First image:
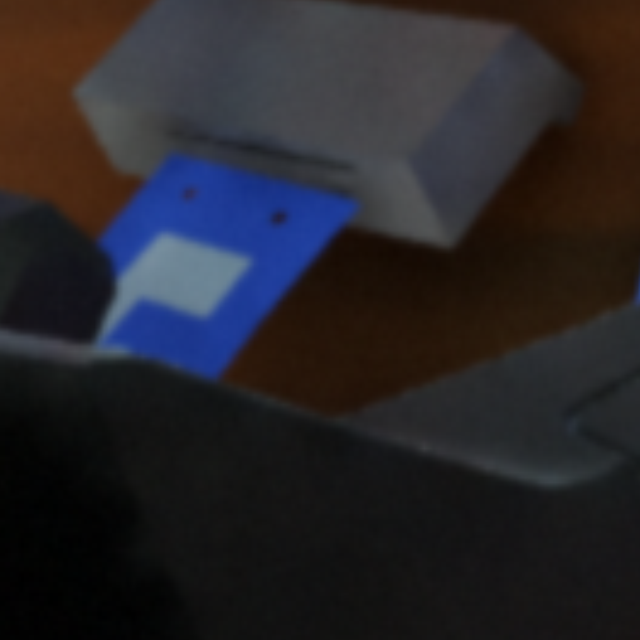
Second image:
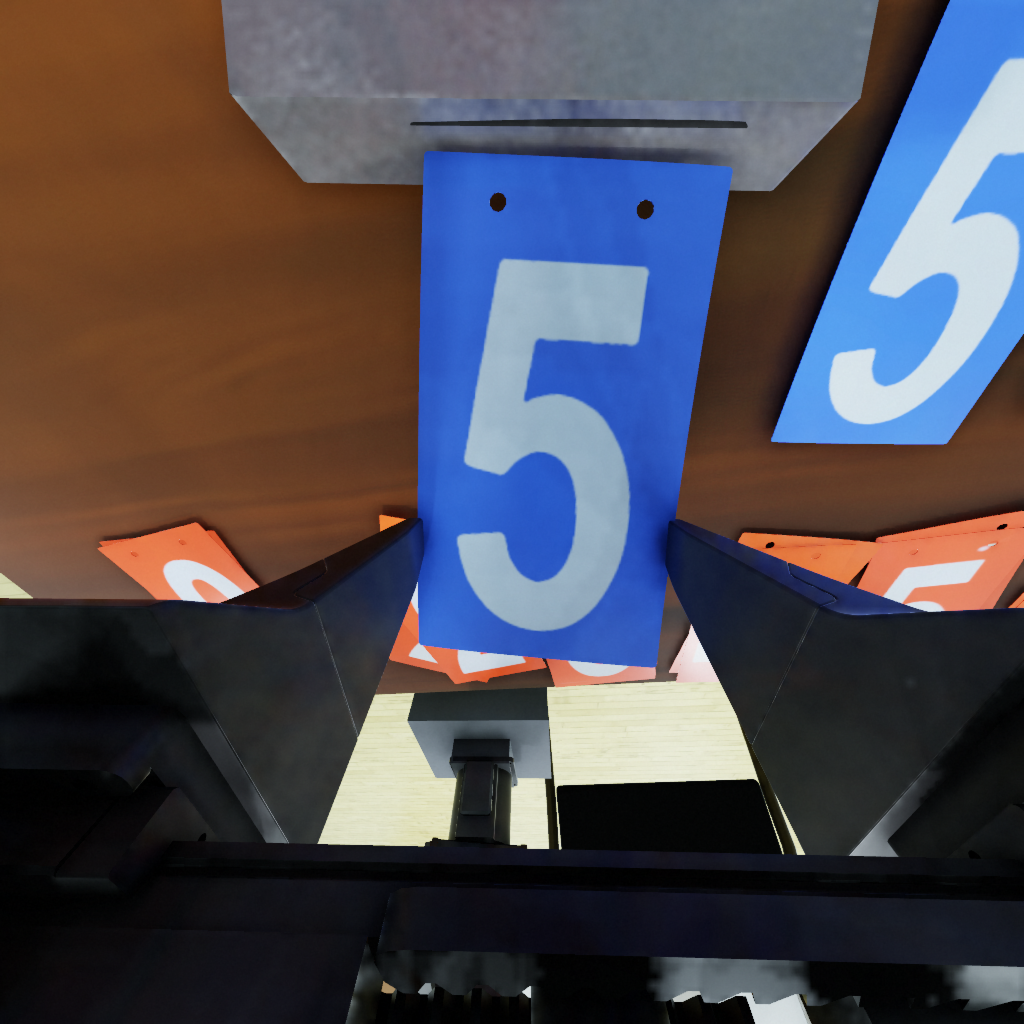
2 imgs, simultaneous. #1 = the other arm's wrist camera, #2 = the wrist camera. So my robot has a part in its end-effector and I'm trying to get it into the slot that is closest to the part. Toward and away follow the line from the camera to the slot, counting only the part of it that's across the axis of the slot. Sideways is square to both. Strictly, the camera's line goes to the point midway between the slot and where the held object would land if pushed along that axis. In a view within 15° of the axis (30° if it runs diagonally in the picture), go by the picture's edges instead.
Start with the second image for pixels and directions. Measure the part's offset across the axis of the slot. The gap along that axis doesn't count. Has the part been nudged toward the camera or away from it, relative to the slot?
Away from it
